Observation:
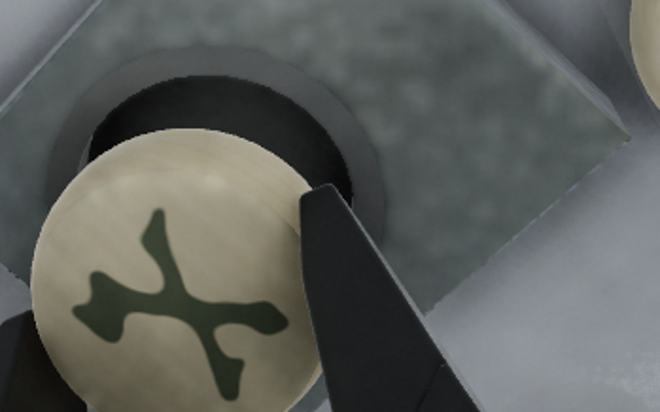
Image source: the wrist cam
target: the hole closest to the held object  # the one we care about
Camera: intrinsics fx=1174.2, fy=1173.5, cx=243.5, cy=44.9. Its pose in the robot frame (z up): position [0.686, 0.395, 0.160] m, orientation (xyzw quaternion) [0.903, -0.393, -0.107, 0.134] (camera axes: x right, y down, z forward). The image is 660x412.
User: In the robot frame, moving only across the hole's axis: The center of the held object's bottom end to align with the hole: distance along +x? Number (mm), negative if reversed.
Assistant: -1.4

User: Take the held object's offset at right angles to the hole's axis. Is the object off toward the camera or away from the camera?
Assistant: toward the camera

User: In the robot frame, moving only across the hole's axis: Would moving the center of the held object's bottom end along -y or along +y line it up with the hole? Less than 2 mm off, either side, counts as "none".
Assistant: none

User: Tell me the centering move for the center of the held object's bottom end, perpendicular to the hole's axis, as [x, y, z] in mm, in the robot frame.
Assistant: [-1.4, -0.8, 0.0]

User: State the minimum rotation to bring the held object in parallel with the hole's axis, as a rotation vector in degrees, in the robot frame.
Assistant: [6, -1, 0]

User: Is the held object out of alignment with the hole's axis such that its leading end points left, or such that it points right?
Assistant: right

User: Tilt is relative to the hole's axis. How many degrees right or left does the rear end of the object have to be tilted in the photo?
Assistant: 5° right.

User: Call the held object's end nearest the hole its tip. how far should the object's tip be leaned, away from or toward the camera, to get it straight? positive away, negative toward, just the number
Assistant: -4°

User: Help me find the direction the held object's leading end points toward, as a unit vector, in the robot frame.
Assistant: [-0.02, -0.11, -0.99]

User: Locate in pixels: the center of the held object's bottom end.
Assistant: (199, 260)

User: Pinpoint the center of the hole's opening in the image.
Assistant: (213, 206)

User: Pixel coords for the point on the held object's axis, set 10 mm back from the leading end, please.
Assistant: (182, 297)

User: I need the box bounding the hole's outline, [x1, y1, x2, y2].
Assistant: [75, 75, 353, 327]

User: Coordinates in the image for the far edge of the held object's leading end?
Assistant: (168, 383)

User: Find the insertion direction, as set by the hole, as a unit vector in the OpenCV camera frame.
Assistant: [0.09, -0.33, 0.94]

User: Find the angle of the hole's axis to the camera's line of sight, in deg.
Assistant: 28

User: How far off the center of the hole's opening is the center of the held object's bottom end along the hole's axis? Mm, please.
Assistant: 17.9 mm

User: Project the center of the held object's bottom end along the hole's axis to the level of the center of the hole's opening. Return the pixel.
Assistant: (215, 195)
